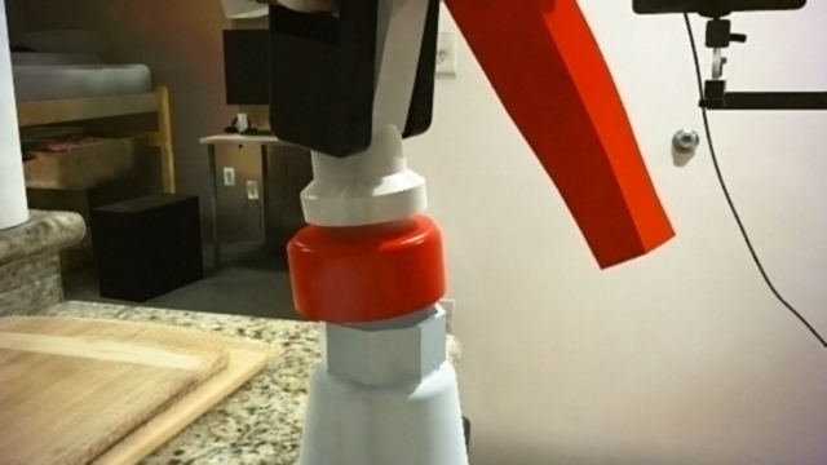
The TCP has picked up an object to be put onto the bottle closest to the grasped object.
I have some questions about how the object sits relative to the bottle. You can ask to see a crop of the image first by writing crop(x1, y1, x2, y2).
crop(250, 120, 480, 350)
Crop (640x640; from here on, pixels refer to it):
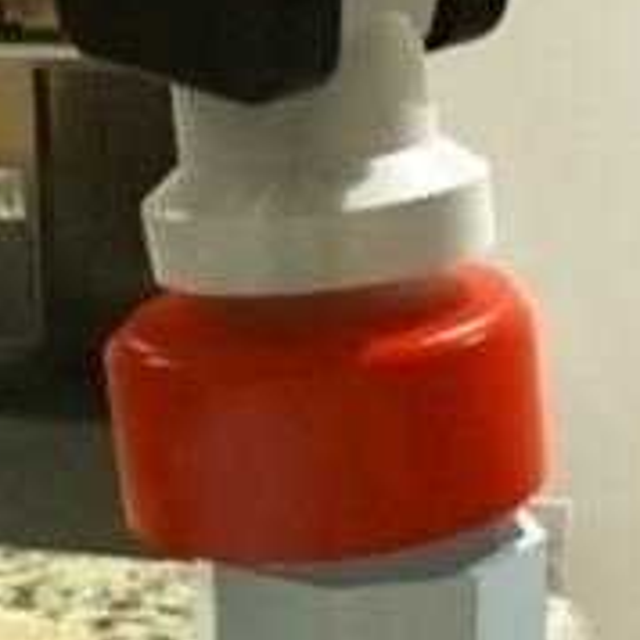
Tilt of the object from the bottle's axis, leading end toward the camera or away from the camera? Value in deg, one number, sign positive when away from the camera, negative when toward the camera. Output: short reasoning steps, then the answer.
Leading end at (338, 485)
20 mm back along its center line: (308, 236)
If it were straight, that would be at (334, 234)
The difference has a component of 1.0 px toward the camera
At about 2.46 px/mm, that's 1.0 / 2.46 = 0.4 mm
Its top leans asin(0.4 / 20) = 1° that way, so its leading end points away from the camera
=> 1
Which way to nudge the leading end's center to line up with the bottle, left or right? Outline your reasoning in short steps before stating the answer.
Leading end at (338, 485), bottle at (368, 527)
Gap along the axis ≈ 2.6 mm
Pushed straight on, it lands at (338, 517)
Its miss has a component of 29.5 px left
Scale that way ≈ 12.86 px/mm
Offset = 29.5 / 12.86 = 2.3 mm
=> right
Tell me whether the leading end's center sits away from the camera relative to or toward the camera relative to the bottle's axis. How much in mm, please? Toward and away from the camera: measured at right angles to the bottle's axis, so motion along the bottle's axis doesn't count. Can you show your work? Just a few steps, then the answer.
Leading end at (338, 485), bottle at (368, 527)
Gap along the axis ≈ 2.6 mm
Pushed straight on, it lands at (338, 517)
Its miss has a component of 10.5 px away from the camera
Scale that way ≈ 4.08 px/mm
Offset = 10.5 / 4.08 = 2.6 mm
=> 2.6 mm away
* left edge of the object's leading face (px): (127, 509)
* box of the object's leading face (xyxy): [127, 420, 548, 564]
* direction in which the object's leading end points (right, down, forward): [0.10, 0.96, 0.25]
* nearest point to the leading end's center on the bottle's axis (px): (368, 495)
